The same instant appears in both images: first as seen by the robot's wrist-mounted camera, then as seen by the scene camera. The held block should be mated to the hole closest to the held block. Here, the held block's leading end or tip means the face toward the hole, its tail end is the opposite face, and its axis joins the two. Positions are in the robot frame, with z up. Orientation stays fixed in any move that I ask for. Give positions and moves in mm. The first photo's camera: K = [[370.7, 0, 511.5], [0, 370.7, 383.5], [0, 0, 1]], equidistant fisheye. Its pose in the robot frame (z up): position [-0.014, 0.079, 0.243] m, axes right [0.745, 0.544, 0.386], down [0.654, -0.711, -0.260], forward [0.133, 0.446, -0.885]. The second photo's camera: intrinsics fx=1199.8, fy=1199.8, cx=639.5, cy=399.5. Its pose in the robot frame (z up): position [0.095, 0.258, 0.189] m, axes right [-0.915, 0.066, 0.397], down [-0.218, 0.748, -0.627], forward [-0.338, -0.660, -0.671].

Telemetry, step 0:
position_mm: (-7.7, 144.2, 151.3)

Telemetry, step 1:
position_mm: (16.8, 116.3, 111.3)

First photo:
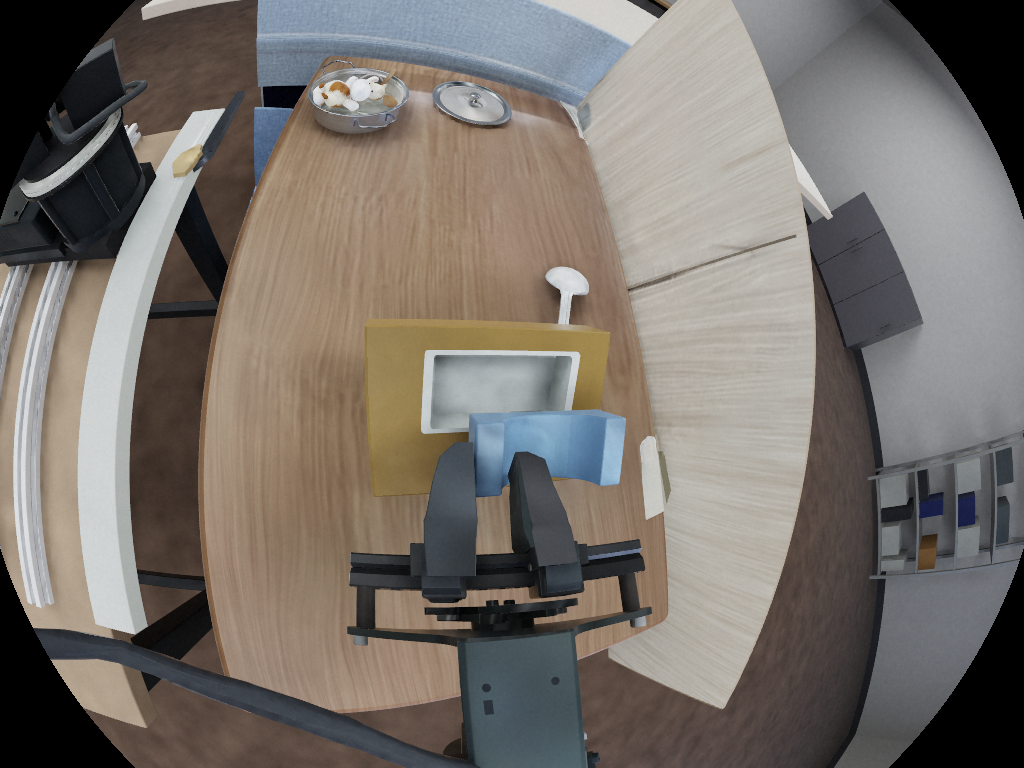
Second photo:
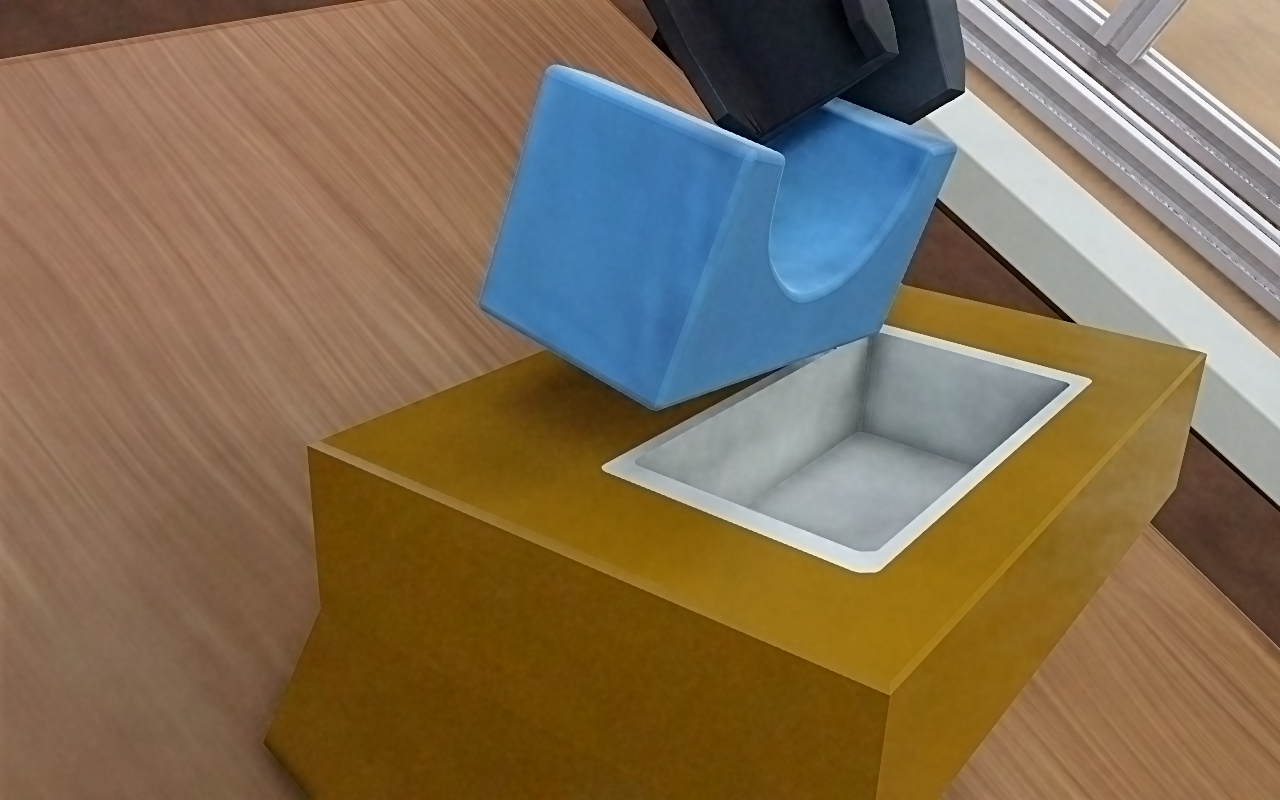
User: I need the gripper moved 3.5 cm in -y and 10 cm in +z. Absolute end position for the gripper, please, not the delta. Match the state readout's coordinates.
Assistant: (16.8, 81.3, 211.3)

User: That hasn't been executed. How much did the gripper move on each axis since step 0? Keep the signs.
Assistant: (24.5, -27.9, -40.0)
